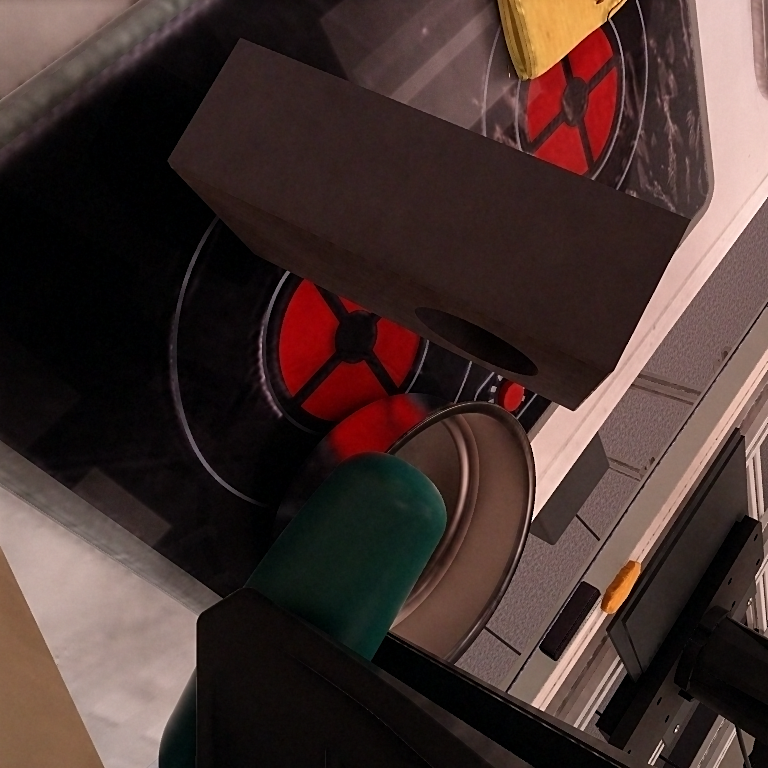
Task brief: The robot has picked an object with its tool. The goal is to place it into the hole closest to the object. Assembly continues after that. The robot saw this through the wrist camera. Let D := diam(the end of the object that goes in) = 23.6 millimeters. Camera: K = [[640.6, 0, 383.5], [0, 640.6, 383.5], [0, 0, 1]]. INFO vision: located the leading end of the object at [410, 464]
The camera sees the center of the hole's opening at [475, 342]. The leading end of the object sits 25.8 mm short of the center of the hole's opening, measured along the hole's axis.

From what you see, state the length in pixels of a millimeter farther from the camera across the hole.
1.1
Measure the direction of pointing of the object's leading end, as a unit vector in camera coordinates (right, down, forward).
[0.52, -0.85, 0.08]
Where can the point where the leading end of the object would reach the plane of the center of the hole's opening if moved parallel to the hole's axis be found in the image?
[476, 340]
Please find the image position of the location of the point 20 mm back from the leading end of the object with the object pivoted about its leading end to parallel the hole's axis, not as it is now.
[357, 563]
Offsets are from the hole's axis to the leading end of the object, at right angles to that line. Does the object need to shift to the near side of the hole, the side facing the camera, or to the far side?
far
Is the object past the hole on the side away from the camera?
No
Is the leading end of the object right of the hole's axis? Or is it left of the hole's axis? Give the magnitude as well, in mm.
0.0 mm
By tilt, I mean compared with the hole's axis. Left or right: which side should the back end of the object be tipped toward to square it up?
Right
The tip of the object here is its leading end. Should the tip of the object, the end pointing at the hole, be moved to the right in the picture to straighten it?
No
